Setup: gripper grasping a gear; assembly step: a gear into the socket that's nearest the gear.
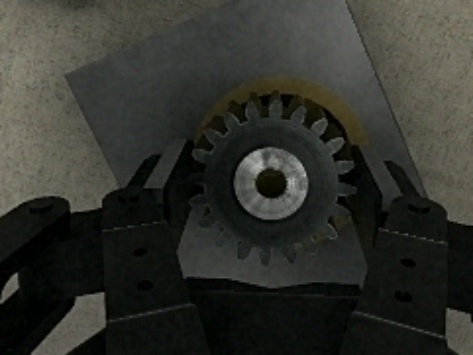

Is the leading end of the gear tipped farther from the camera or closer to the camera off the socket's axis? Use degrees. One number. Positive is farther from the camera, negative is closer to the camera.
5.0
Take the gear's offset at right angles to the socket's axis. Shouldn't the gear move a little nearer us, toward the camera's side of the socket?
No
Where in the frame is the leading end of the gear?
(271, 163)
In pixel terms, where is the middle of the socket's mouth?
(280, 165)
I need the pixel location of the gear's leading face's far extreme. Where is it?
(270, 236)
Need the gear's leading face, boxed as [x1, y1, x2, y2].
[198, 90, 345, 235]
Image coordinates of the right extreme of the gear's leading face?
(346, 165)
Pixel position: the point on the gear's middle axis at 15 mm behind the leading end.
(270, 178)
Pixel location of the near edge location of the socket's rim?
(281, 93)
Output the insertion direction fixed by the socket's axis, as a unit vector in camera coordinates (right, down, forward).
[0.06, -0.15, 0.99]
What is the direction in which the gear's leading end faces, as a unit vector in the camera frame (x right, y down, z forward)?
[0.06, -0.07, 1.00]
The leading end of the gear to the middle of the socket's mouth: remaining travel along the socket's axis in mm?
5 mm
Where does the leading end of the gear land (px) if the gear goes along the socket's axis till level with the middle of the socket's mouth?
(271, 158)
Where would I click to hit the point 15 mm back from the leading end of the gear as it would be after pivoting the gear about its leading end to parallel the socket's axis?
(270, 182)
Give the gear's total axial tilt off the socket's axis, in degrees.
5.0
